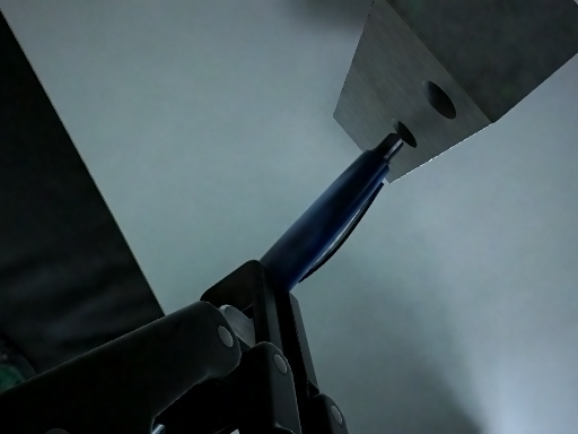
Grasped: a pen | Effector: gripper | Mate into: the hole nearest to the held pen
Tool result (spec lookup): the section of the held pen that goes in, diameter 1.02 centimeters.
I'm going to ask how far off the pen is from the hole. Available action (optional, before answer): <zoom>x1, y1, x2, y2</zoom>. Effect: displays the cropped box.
<zoom>320, 90, 460, 230</zoom>
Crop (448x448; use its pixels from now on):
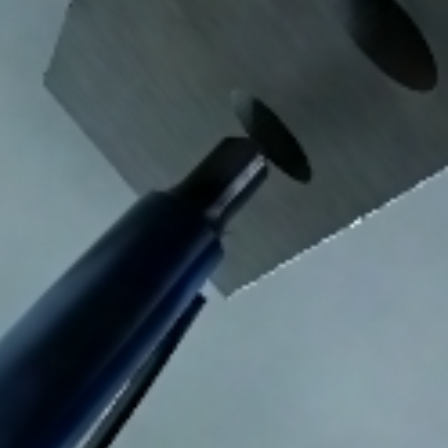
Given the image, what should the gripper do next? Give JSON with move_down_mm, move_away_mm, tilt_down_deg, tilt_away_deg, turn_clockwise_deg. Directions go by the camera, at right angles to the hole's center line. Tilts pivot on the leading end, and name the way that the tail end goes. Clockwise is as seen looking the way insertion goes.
{"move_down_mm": 0.2, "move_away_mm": 3.8, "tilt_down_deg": -8, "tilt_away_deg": 8, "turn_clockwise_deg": 0}
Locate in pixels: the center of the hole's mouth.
(270, 136)
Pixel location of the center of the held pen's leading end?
(254, 147)
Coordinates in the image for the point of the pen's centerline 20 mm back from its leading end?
(124, 293)
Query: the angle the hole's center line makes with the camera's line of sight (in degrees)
73
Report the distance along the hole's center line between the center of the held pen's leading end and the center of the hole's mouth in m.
0.0030 m
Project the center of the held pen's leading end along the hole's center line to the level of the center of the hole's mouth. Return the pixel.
(278, 127)
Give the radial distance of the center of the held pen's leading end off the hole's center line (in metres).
0.0038
